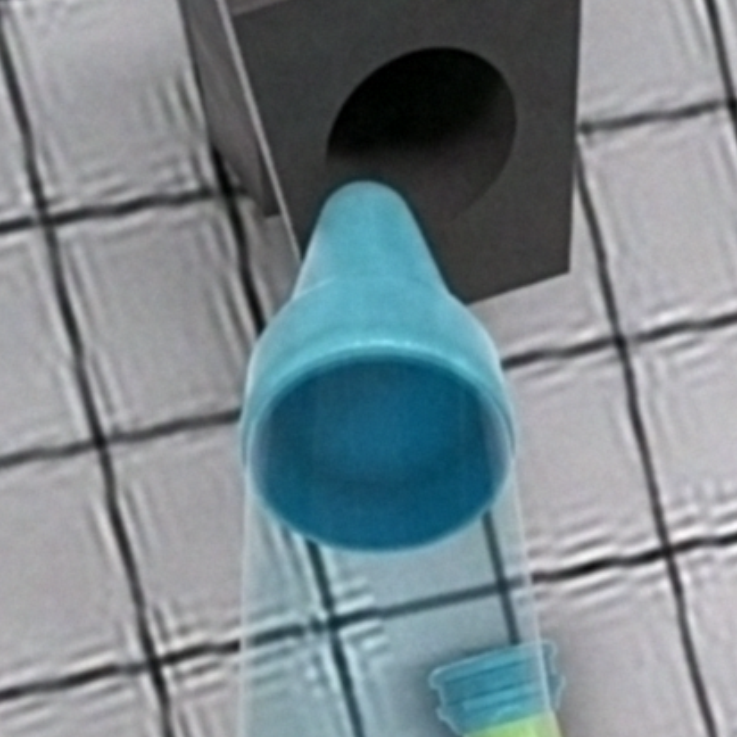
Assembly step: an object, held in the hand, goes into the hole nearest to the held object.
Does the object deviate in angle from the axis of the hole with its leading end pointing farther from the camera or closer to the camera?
farther

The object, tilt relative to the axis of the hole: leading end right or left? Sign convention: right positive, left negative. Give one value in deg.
9

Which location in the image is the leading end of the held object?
(365, 223)

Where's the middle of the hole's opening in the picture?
(422, 148)

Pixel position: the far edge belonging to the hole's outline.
(446, 222)

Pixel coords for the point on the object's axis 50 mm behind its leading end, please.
(381, 491)

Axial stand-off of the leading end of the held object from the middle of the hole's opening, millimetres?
8.6 mm

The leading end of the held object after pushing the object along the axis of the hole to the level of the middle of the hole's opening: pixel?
(349, 177)

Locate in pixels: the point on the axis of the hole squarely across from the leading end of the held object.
(439, 193)
